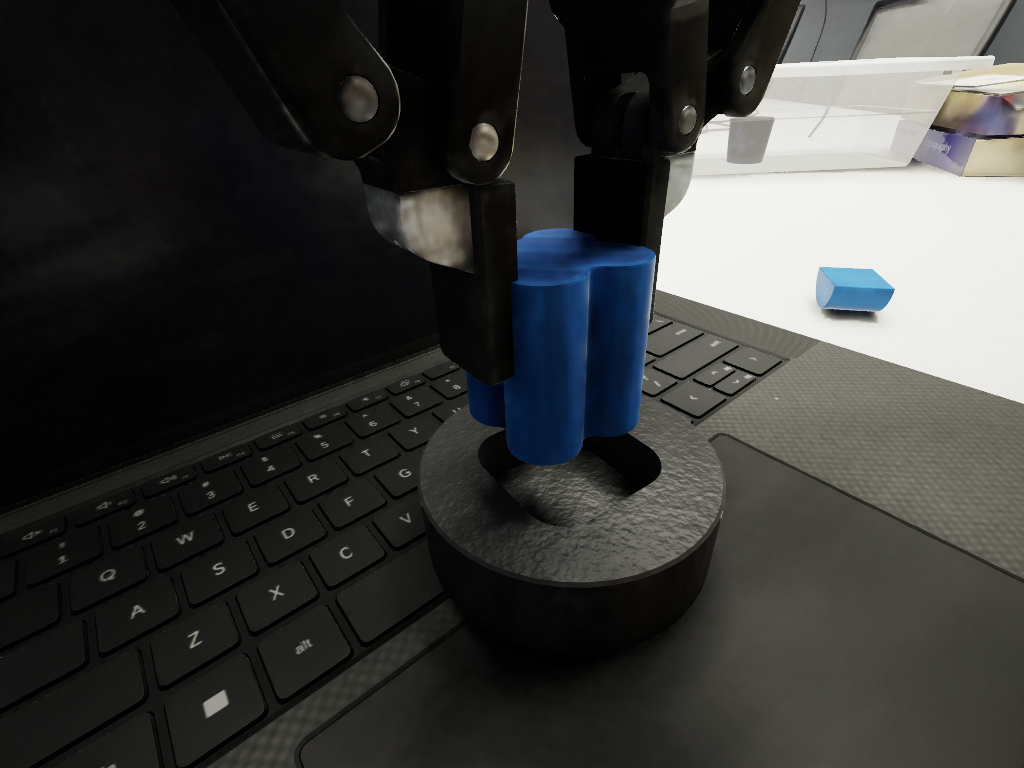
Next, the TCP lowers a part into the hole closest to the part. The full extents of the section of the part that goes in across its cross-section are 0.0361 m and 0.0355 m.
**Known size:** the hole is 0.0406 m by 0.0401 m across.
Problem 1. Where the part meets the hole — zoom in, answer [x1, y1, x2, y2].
[240, 210, 730, 700]
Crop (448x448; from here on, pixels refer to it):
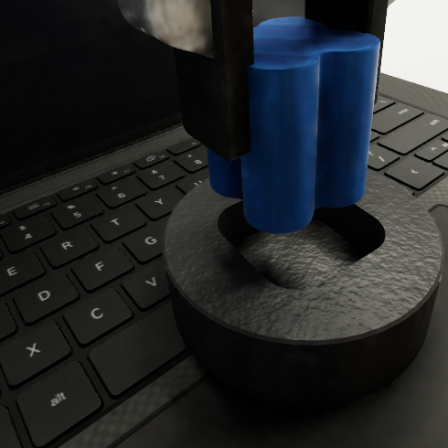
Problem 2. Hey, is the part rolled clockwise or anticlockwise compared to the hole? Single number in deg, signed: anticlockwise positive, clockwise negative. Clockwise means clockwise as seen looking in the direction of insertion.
-1.6
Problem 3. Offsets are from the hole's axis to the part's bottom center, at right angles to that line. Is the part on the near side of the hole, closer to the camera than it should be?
No
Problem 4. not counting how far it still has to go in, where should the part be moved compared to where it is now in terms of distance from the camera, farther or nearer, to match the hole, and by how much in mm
nearer, 1.3 mm
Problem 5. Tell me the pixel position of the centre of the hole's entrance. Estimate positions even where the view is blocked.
(298,225)
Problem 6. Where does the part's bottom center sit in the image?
(285,185)
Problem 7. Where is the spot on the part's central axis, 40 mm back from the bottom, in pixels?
(285,42)
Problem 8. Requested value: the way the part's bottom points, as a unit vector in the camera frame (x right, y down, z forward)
[0.04, 0.86, 0.50]
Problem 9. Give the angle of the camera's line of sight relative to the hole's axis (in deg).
50.2°
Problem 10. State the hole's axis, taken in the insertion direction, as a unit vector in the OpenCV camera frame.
[0.04, 0.85, 0.52]
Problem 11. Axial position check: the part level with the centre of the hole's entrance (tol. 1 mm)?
no
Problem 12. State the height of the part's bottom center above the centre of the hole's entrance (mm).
13.3 mm
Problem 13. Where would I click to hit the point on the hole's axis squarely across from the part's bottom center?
(299,188)
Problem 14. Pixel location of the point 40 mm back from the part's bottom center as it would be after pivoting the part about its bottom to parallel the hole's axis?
(285,44)
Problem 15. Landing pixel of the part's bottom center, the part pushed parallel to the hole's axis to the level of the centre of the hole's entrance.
(285,222)
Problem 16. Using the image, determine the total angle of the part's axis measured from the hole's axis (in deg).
1.4°
